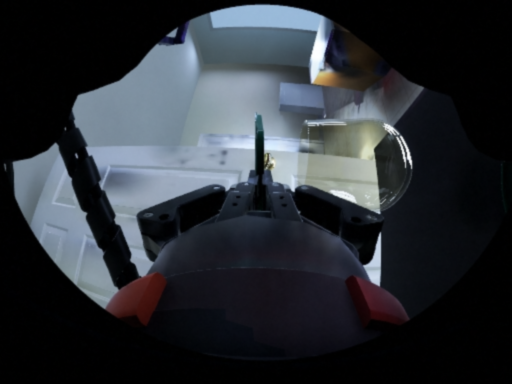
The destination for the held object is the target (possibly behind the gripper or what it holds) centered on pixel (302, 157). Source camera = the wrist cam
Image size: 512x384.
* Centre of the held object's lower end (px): [262, 164]
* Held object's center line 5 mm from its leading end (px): [256, 164]
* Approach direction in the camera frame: [1.00, 0.07, -0.05]
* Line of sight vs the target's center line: 82 degrees
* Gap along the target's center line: 37 mm
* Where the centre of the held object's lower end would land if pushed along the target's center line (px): [300, 167]
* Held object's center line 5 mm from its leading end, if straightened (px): [256, 164]
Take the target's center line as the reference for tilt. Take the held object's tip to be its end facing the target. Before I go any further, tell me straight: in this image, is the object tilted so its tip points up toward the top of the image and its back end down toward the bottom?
Yes
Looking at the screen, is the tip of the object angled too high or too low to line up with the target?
Too high
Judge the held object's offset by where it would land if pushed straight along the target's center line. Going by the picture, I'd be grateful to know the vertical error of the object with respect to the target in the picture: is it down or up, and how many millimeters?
Down, 9 mm
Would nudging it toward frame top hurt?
No
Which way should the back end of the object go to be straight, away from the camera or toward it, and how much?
Away from the camera, 4 degrees.
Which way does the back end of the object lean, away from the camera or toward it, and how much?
Toward the camera, 4 degrees.
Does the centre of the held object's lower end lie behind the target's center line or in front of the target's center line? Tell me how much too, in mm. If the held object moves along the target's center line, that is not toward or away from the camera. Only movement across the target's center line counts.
Hard to tell from this view: probably between 7 mm in front and 20 mm behind. A closer look or another angle would help.
